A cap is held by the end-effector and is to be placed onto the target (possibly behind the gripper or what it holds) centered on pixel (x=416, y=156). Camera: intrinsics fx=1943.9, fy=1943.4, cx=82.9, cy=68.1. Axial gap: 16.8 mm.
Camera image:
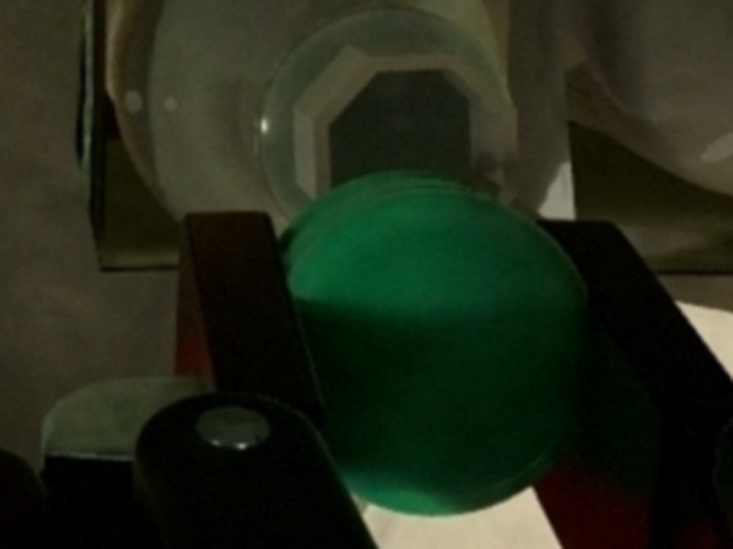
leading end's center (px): [402, 319]
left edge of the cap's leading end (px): [251, 319]
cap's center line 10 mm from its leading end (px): [424, 342]
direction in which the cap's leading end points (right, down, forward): [-0.01, -0.06, 1.00]
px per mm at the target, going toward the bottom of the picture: 10.7
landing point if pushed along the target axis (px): [365, 278]
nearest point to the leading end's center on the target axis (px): [459, 185]
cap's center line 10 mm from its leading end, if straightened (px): [428, 347]

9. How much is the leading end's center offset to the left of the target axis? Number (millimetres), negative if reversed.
+5

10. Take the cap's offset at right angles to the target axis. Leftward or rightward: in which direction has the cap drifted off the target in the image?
Leftward

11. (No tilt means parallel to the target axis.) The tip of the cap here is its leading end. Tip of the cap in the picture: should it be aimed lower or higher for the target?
higher

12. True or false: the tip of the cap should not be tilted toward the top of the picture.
False

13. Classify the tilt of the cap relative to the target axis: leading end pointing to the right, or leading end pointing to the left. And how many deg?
right, 2°

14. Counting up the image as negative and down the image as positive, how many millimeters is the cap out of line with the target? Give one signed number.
+11 mm

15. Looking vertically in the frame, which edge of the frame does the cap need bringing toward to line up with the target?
The top edge
